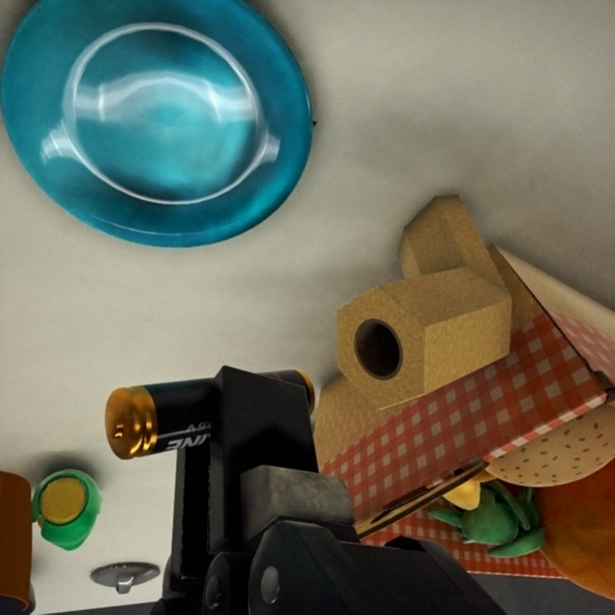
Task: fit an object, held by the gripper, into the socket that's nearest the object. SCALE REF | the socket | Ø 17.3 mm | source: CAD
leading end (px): (298, 395)
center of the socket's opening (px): (377, 349)
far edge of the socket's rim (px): (359, 356)
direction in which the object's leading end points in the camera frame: [0.72, 0.00, 0.70]
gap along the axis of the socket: 37.0 mm
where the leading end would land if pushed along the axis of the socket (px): (386, 362)
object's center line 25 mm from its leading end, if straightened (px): (218, 424)
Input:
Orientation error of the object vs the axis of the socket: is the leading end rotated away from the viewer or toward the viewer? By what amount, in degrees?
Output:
5 degrees away
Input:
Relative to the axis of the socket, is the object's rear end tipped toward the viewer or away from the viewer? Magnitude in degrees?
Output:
5 degrees toward
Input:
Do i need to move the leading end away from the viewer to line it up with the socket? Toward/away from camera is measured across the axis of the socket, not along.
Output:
yes
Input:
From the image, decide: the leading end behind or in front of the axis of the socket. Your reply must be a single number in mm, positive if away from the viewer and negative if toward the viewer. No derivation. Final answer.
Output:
-1.5
